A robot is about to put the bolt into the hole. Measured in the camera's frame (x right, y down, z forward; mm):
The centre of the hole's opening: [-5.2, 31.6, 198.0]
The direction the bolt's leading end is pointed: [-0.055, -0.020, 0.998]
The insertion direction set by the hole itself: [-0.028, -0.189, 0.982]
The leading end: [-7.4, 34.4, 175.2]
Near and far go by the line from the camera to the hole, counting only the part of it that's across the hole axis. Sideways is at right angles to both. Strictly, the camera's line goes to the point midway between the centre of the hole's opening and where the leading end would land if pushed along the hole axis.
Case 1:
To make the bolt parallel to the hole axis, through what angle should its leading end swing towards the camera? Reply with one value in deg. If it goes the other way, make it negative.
10
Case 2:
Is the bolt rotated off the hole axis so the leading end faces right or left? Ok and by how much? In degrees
Left, 1°
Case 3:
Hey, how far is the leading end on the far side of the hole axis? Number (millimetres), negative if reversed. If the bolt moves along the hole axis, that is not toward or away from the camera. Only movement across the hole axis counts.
-1.6
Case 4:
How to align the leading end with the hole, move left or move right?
Right
